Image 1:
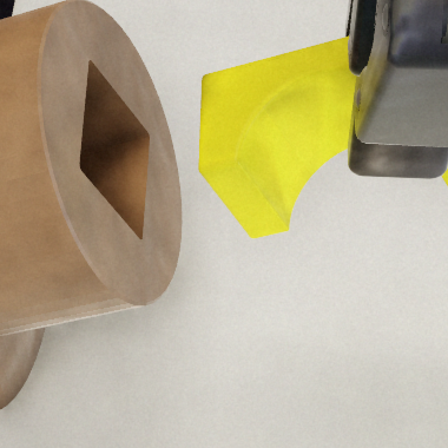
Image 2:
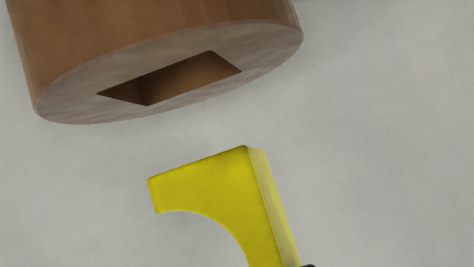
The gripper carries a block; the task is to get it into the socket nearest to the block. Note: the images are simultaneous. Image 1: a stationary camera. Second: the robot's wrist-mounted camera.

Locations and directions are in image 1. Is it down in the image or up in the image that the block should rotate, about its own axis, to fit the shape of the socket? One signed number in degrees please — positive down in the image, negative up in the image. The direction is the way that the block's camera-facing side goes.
1
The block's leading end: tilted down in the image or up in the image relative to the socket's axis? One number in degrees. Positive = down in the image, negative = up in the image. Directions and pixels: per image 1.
1
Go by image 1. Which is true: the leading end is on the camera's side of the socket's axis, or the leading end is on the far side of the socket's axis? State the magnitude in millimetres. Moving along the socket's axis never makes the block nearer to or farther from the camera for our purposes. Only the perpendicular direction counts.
far side, 8.5 mm
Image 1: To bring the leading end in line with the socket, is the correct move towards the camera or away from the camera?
towards
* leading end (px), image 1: (225, 157)
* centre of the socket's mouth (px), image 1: (116, 150)
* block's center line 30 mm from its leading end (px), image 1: (343, 126)
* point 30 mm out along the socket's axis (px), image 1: (231, 121)
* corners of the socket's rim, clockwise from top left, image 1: (89, 57), (149, 134), (143, 242), (79, 167)
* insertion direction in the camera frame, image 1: [-0.88, 0.22, 0.42]
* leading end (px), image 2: (208, 162)
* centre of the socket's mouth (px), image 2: (175, 81)
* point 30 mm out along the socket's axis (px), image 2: (205, 185)
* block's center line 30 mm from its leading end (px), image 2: (239, 261)
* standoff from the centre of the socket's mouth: 23.3 mm
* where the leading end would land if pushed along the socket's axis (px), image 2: (186, 88)
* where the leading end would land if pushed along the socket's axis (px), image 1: (137, 179)
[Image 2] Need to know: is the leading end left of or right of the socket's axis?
right
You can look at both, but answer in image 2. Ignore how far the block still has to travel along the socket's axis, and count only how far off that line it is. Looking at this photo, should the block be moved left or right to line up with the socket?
It should be moved left.
